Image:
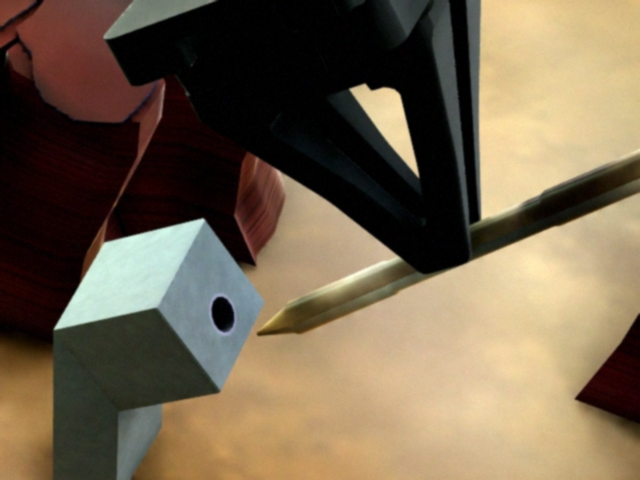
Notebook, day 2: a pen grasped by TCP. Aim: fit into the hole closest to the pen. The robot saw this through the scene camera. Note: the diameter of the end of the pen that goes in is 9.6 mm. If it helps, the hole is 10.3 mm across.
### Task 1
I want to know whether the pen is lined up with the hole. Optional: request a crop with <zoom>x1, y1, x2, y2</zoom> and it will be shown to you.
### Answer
<zoom>170, 220, 380, 430</zoom>
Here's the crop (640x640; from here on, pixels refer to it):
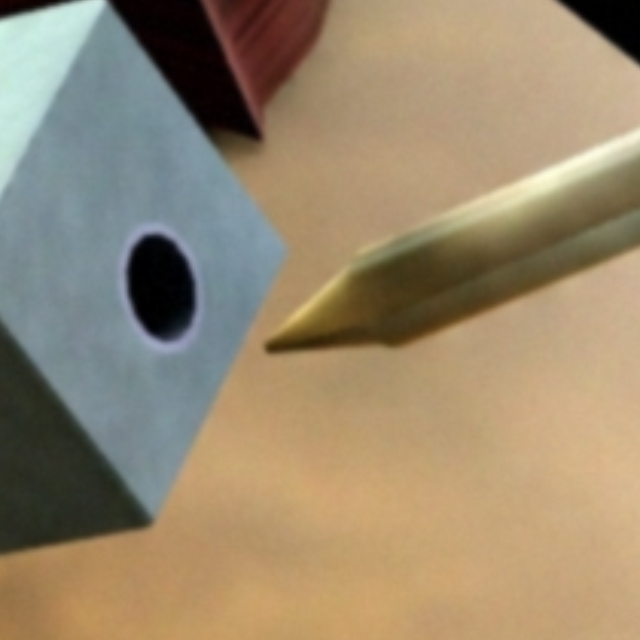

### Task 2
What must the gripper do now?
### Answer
Tilt the pen's tail end 10° toward the bottom of the picture and 4° nearer to the camera, pivoting on its leading end. Shift the pen 0.73 cm toward the top of the picture and 0.60 cm further from the camera. Then slide it straight in.

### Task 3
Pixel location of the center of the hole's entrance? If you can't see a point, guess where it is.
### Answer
(161, 287)

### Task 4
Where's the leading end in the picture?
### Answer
(267, 347)

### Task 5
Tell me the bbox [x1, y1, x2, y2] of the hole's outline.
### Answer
[126, 233, 195, 341]

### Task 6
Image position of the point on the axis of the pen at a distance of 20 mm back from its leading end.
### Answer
(442, 273)

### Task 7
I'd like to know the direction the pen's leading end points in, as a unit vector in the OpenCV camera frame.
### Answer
[-0.79, 0.35, 0.50]

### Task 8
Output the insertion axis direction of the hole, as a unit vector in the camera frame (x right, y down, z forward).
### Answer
[-0.80, 0.18, 0.57]

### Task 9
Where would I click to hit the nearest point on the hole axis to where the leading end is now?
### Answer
(290, 260)
